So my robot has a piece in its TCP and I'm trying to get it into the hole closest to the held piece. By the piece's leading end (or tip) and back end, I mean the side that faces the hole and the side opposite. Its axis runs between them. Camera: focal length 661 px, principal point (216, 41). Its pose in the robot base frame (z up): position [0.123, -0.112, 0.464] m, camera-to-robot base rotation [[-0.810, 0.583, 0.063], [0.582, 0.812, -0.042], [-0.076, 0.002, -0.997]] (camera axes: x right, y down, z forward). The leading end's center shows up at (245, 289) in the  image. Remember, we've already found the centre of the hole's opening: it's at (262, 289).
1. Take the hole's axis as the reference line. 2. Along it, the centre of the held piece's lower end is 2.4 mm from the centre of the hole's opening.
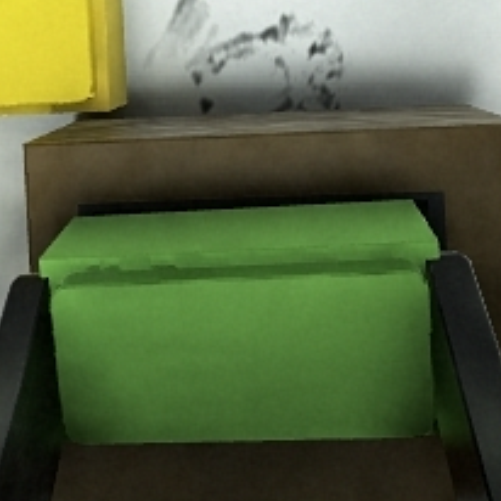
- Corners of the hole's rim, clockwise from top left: (93, 211), (428, 199), (437, 371), (102, 376)
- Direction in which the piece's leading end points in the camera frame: [0.08, -0.09, 0.99]
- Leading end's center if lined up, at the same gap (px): (261, 294)
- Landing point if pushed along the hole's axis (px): (246, 285)
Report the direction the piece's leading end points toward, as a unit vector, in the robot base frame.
[-0.06, -0.07, -1.00]
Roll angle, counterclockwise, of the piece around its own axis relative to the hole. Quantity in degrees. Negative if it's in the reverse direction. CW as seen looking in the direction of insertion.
1
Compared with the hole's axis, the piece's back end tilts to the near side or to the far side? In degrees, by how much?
5° to the far side
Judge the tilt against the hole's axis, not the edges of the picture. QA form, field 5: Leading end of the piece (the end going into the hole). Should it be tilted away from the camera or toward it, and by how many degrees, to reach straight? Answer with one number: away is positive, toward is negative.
5°
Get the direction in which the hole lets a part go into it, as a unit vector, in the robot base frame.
[0.00, 0.00, -1.00]
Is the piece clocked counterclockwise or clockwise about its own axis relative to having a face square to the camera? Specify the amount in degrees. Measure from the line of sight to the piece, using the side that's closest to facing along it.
9° counterclockwise
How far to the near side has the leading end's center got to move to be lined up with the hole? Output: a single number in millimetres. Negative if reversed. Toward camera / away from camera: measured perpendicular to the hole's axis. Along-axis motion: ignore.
-0.6
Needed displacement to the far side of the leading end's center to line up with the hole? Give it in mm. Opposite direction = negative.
0.6
